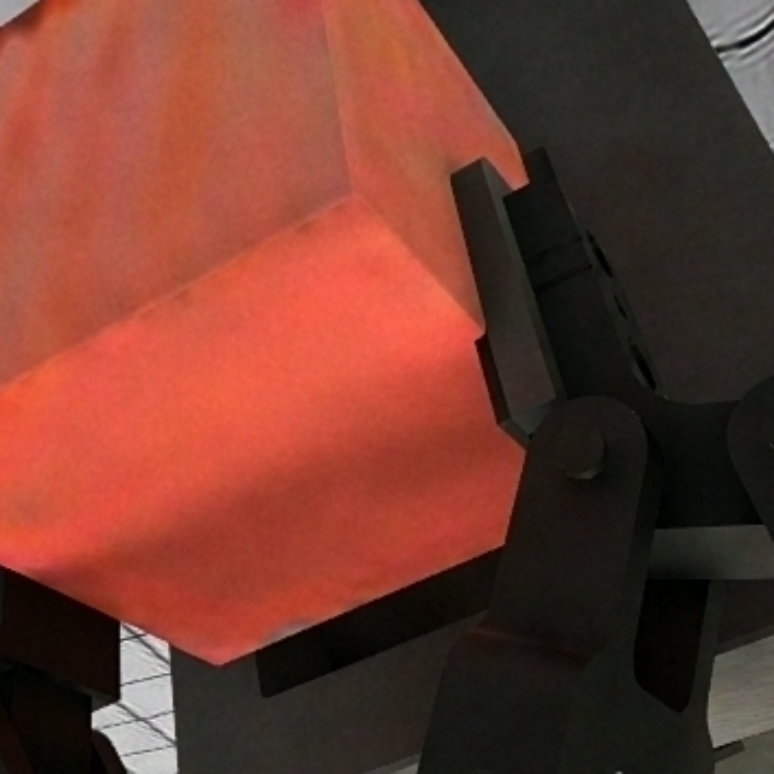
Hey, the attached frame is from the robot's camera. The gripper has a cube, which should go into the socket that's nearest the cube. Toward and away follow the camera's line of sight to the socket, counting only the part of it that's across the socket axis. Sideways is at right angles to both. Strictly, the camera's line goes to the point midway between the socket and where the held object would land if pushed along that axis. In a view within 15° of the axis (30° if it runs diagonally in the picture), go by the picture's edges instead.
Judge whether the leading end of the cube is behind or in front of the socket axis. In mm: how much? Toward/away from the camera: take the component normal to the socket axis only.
0 mm

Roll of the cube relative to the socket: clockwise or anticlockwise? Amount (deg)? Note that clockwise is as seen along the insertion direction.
Anticlockwise, 1 deg

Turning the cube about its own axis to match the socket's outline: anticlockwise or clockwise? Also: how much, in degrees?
Clockwise, 1 deg

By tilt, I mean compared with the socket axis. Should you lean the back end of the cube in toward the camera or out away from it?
toward

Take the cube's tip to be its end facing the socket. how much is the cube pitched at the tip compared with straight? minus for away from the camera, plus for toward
+2°

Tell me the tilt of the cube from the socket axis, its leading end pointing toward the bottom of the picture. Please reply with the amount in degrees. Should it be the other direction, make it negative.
5
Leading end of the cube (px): (371, 392)
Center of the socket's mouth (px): (403, 411)
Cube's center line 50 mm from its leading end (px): (177, 222)
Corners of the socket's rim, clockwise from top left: (208, 334), (542, 144), (692, 526), (250, 706)
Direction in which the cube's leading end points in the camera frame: [0.54, 0.53, 0.65]

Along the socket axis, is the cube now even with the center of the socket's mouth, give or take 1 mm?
No
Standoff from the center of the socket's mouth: 10 mm
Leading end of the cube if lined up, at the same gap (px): (373, 390)
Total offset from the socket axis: 0 mm
